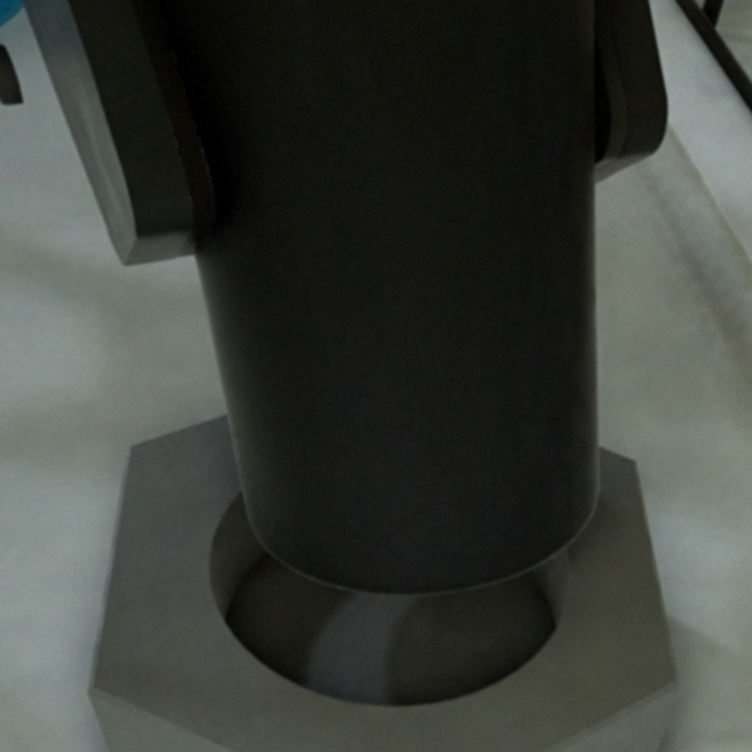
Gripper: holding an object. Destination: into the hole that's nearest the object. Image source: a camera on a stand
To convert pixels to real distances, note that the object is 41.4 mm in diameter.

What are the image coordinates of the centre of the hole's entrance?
(394, 559)
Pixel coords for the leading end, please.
(426, 502)
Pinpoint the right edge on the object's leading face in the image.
(597, 492)
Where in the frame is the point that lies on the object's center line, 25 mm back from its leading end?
(403, 295)
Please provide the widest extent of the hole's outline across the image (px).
361
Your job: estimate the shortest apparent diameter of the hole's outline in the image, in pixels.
268
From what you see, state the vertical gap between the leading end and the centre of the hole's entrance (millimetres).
7
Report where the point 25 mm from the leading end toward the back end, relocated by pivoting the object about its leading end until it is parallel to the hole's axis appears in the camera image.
(433, 327)
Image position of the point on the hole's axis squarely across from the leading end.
(395, 518)
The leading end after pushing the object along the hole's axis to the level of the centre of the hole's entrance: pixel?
(425, 544)
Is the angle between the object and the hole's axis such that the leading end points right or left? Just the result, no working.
Right
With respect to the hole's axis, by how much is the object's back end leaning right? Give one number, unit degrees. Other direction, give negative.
-7
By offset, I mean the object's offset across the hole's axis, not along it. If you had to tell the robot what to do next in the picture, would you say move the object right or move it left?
I'd say move it left.
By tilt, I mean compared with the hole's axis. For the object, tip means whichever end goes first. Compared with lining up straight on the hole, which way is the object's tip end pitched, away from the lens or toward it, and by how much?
Toward the lens, 14°
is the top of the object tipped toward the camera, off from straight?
no
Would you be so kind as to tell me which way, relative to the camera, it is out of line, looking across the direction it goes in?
Away from the camera
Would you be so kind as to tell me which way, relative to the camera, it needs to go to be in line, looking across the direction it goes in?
Toward the camera
